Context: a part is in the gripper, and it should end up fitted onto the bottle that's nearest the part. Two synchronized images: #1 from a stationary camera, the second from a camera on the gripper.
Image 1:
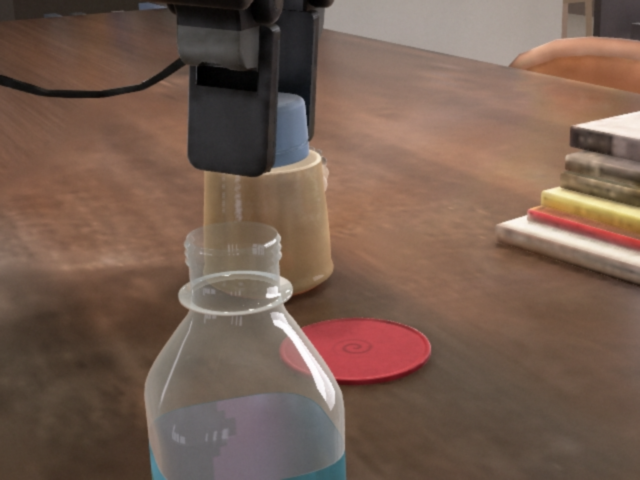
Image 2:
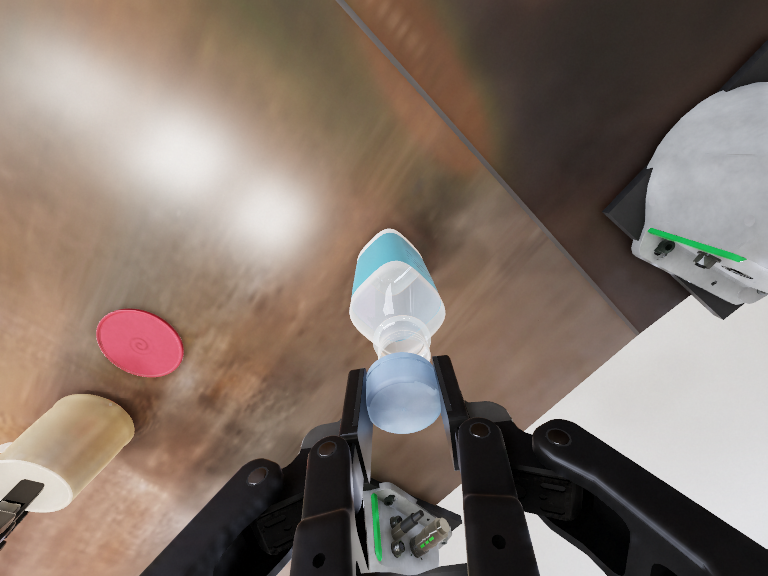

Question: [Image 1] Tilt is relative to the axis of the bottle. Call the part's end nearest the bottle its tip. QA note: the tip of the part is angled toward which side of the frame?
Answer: Right
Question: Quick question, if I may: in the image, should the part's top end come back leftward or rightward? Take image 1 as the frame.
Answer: It should come back 1.8° rightward.
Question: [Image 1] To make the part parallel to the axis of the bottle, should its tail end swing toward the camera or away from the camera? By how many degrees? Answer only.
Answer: toward, 1.4°
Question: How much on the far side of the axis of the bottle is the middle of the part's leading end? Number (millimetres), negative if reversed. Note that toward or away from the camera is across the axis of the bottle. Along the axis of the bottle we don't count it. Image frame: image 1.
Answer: 0
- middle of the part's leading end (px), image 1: (252, 158)
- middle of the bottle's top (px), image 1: (232, 236)
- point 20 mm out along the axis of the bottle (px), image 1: (227, 166)
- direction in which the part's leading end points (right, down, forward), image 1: [0.07, 0.95, 0.29]
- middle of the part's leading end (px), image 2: (401, 380)
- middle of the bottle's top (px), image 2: (404, 359)
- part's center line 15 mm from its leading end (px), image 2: (404, 407)
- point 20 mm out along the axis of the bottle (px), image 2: (408, 387)
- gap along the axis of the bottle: 22 mm
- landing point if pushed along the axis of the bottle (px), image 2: (397, 350)
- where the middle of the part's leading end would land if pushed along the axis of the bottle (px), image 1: (256, 235)
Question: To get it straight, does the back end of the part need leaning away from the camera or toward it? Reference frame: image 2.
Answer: Toward the camera
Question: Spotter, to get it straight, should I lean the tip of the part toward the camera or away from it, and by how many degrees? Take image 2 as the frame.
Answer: Away from the camera, 2.2°
